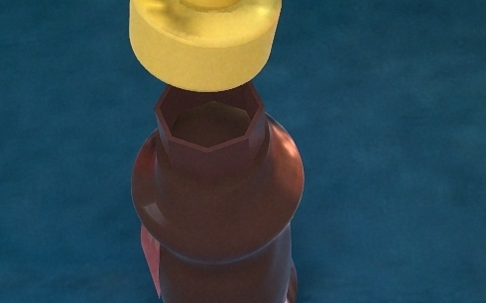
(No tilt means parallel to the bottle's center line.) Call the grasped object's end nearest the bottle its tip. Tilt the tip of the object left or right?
Right
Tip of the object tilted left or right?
Left
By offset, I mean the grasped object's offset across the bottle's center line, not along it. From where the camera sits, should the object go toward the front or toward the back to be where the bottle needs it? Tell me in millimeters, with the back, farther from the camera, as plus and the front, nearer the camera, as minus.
-6 mm
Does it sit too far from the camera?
Yes.
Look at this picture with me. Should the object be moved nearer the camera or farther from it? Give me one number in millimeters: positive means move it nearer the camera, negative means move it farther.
+6 mm
